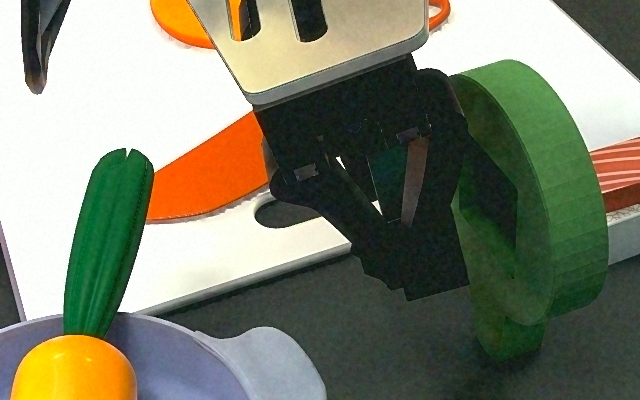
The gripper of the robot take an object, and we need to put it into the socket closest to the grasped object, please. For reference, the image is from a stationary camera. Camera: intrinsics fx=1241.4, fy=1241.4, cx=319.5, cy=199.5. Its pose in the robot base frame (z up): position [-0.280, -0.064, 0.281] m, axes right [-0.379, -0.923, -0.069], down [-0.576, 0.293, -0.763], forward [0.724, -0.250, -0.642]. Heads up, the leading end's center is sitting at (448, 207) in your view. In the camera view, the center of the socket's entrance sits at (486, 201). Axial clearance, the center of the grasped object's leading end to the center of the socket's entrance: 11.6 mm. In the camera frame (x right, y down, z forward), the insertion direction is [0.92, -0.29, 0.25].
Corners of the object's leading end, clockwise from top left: (426, 129), (451, 203), (471, 286), (446, 211)

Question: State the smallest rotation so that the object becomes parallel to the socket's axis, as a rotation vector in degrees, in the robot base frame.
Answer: [10, 0, 14]

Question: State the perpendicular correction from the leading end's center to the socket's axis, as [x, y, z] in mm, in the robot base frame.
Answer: [-3.3, 0.0, 0.7]

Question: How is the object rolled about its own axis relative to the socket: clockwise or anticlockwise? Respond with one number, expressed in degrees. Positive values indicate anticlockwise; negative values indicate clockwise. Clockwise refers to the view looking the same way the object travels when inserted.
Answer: 0

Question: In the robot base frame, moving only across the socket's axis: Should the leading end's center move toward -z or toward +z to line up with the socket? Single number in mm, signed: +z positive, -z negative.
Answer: 0.7

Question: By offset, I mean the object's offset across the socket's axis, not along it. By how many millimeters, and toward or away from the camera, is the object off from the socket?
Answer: 2.8 mm away from the camera.

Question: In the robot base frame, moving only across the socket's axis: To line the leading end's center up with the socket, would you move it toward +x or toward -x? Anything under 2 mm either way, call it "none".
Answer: -x
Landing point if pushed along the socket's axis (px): (481, 197)
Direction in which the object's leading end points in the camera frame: [0.96, -0.27, -0.06]

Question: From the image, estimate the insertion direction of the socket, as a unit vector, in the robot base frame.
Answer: [0.00, -1.00, 0.00]
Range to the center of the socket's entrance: 39.2 cm

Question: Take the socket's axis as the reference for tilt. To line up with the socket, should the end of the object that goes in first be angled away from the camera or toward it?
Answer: away
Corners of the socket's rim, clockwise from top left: (459, 122), (517, 189), (514, 281), (459, 212)
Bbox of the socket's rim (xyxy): [459, 122, 517, 281]
